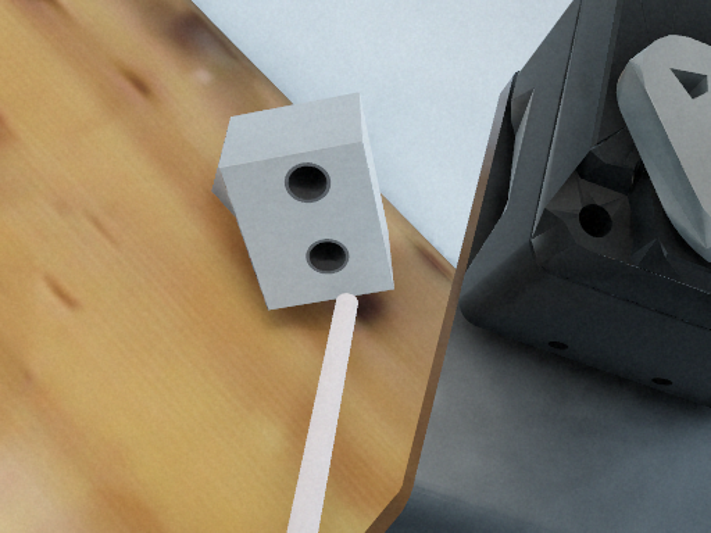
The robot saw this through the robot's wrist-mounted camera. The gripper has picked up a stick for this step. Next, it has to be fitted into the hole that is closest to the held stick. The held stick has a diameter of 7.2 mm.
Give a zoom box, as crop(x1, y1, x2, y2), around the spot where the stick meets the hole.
crop(200, 180, 390, 370)
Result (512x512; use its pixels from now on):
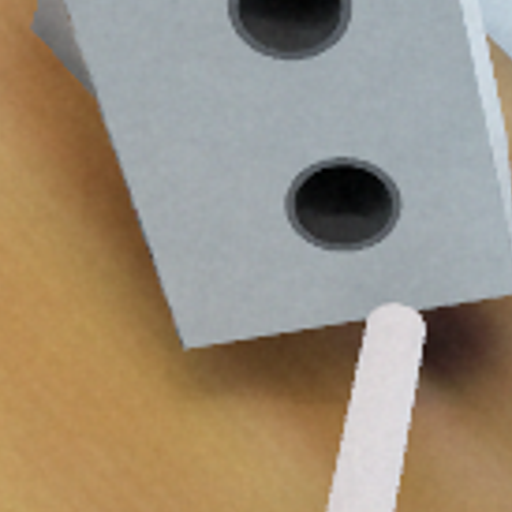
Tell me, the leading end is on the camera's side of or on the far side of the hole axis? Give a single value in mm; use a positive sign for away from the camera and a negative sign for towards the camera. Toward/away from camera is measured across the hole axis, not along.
-1.7
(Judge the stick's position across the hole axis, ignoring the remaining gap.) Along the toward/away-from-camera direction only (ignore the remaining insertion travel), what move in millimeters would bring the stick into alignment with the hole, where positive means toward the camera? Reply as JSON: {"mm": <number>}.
{"mm": -1.7}
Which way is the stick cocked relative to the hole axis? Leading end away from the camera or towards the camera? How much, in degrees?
1° away
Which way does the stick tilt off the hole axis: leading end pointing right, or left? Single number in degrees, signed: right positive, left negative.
8
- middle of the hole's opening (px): (343, 205)
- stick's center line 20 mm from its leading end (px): (375, 431)
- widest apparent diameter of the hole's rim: 98 px
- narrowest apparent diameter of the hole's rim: 79 px
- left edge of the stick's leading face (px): (367, 322)
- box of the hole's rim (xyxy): [294, 165, 392, 244]
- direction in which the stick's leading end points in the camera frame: [0.11, -0.58, 0.81]
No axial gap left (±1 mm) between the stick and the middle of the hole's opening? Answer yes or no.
no
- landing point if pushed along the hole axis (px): (393, 195)
